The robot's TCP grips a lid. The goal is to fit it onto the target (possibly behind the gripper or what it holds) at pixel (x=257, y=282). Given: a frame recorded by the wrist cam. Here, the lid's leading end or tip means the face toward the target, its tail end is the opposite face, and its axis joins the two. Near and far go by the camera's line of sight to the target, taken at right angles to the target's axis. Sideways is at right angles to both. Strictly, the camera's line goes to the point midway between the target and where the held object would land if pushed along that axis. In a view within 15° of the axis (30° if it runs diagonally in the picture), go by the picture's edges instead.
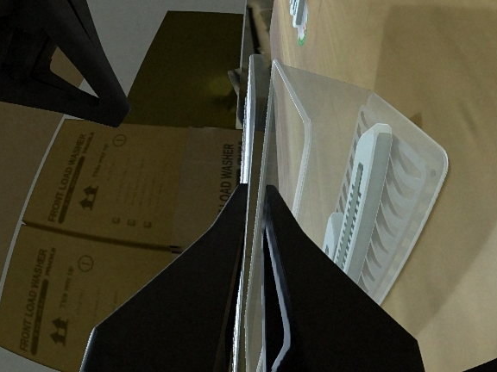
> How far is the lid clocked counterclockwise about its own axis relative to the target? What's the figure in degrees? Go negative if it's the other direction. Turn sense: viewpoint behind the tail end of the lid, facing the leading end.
+1
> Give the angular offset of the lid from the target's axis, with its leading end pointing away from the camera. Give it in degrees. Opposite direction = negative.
-1
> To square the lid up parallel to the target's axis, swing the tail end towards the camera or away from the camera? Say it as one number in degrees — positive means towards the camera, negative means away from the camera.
+1
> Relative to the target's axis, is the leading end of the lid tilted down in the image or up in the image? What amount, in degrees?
1 deg down
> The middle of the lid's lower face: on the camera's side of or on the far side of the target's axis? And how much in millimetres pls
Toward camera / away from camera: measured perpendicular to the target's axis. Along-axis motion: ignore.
Hard to tell from this view: probably between 8 mm to the camera's side and 22 mm to the far side. I'd look again from closer, or from another side.
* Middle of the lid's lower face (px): (250, 273)
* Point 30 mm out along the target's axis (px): (213, 281)
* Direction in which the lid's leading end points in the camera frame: [1.00, 0.06, 0.06]
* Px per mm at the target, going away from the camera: 0.1
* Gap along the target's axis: 5 mm
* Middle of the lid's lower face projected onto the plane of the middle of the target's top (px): (256, 273)
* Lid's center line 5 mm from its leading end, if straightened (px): (243, 273)
